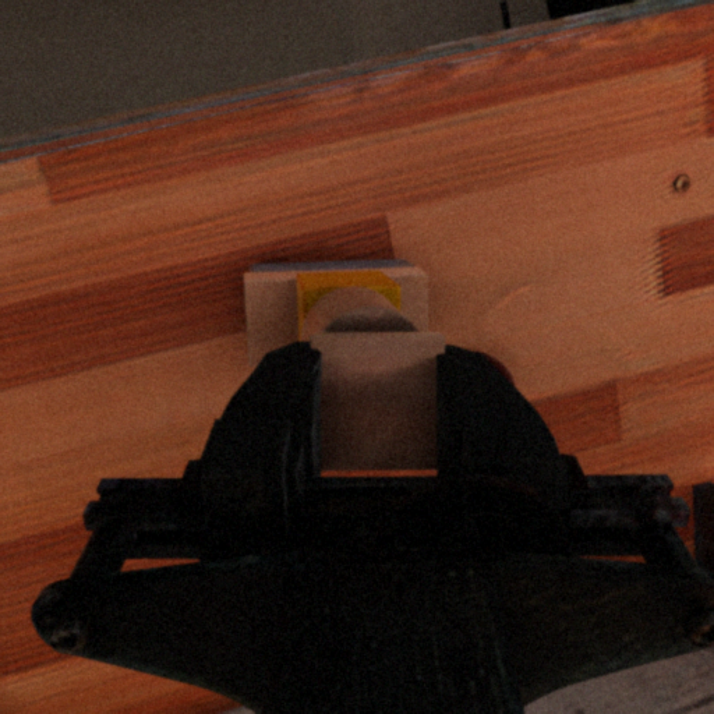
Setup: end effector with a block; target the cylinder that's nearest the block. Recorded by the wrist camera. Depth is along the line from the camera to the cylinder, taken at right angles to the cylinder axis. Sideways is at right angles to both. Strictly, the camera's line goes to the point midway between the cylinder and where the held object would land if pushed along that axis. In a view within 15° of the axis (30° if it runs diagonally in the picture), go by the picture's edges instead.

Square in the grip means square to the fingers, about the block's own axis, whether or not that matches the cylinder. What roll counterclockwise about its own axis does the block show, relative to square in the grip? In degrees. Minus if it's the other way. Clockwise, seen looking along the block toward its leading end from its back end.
0

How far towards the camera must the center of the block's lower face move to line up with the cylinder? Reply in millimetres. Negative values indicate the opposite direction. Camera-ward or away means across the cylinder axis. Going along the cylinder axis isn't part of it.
5.2

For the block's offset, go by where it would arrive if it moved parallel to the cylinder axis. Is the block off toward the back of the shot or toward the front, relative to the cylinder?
Toward the back

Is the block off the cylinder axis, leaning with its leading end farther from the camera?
Yes

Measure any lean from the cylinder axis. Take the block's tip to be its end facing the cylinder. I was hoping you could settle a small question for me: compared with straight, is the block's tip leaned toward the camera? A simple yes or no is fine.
No

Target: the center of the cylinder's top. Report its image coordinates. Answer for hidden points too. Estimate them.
(369,366)

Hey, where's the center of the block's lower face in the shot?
(376,394)

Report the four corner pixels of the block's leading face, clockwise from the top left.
(314,332), (438,331), (438,455), (316,455)

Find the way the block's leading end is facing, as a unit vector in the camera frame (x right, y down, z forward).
[0.01, -0.09, 1.00]

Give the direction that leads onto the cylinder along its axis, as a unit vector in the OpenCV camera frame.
[-0.15, -0.27, 0.95]

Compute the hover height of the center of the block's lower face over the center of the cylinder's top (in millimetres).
5.5 mm

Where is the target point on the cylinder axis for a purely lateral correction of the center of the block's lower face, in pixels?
(373,372)

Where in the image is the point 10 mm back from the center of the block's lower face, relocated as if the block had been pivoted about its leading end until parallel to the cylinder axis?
(384,408)

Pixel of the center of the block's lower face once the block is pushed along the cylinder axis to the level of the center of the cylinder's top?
(373,387)
